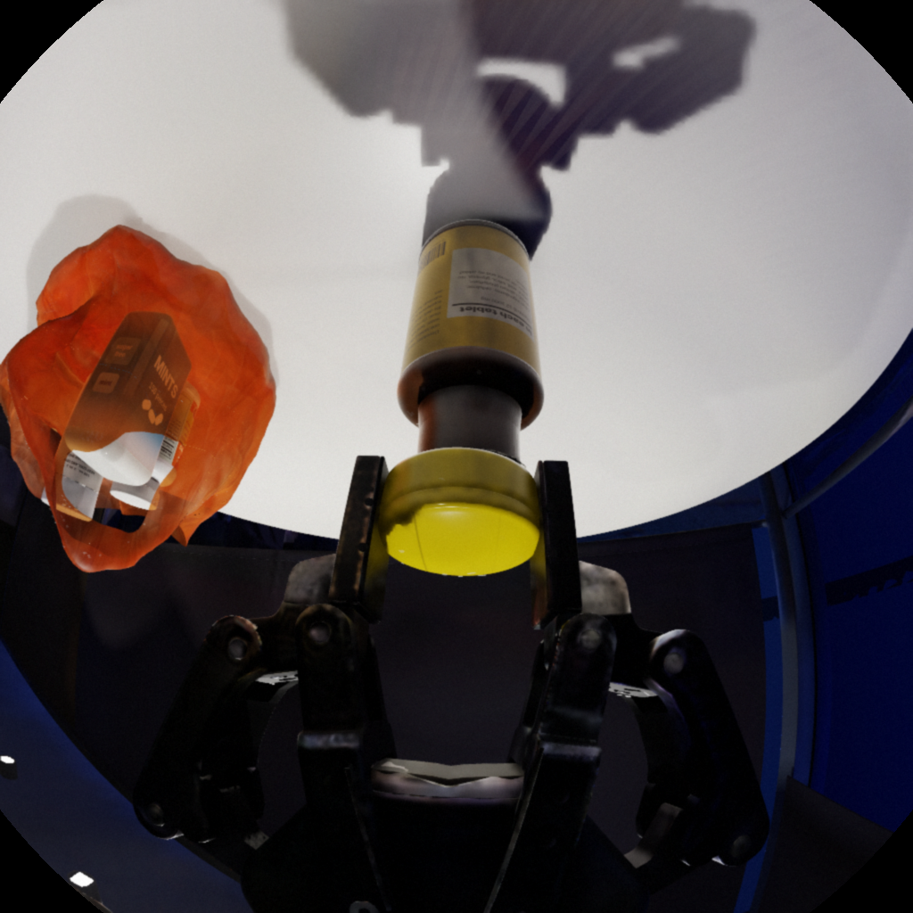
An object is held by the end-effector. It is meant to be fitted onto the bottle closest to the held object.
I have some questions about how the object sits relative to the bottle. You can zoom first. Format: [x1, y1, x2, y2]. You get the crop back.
[260, 340, 560, 640]
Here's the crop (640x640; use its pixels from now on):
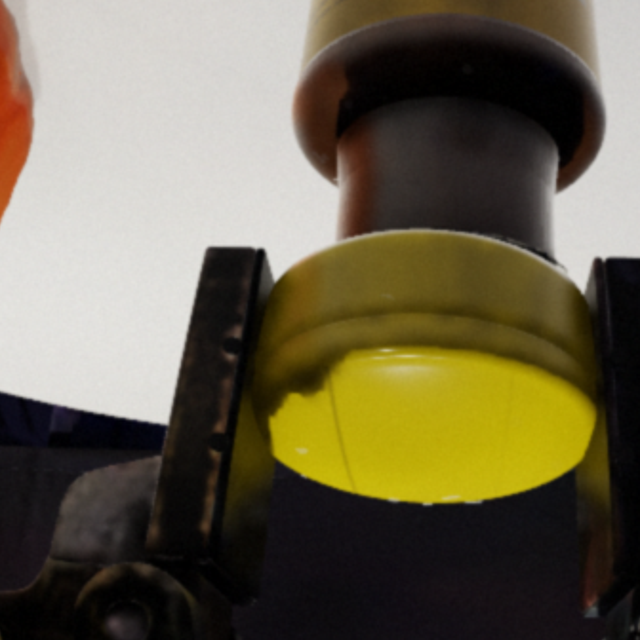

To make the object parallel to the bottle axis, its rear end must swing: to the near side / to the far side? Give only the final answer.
Far side

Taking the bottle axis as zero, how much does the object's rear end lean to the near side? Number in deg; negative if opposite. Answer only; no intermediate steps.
13

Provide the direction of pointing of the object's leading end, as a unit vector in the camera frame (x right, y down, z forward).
[0.04, -0.78, 0.62]

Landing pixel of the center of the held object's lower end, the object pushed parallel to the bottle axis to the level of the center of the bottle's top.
(431, 239)

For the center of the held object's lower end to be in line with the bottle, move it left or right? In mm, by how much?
Right, 1.8 mm

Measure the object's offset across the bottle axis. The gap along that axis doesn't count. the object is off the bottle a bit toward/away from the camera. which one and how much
toward, 16.1 mm

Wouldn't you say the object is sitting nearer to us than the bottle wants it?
Yes

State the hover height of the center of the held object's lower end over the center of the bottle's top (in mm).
12.8 mm

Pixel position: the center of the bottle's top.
(443, 288)

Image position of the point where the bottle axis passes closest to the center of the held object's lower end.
(440, 373)

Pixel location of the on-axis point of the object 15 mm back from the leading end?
(422, 445)

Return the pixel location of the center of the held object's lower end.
(427, 334)

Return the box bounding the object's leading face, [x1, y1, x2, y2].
[265, 230, 592, 410]

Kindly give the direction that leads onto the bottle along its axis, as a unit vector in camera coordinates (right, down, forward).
[0.04, -0.90, 0.43]

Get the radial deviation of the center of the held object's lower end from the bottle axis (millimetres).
16.2 mm
